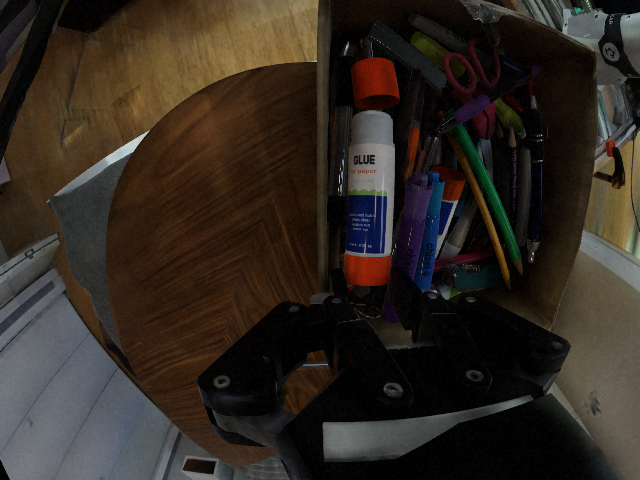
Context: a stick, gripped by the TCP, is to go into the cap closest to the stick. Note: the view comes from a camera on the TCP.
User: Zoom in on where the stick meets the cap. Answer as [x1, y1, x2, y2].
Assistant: [260, 60, 470, 270]
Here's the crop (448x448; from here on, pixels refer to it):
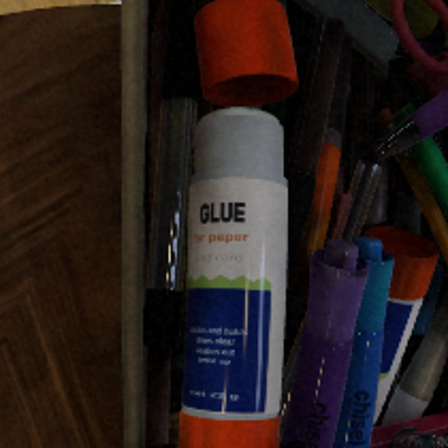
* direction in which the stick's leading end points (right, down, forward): [0.02, -1.00, -0.08]
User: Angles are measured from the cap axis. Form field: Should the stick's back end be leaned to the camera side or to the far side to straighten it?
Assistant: The back end should be leaned 3° to the far side.
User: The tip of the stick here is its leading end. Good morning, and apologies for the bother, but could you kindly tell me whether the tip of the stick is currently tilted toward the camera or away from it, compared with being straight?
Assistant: Away
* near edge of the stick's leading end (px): (236,105)
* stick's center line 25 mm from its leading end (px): (239,206)
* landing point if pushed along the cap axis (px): (234,89)
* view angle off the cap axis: 69 deg
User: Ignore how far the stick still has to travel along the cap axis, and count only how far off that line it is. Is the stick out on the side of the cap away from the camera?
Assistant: No
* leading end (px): (239,120)
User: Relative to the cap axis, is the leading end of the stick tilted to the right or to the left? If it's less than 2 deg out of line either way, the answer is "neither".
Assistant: right
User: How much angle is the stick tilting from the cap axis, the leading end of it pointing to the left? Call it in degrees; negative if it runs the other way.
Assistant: -7
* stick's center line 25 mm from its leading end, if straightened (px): (250,206)
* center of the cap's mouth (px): (251,91)
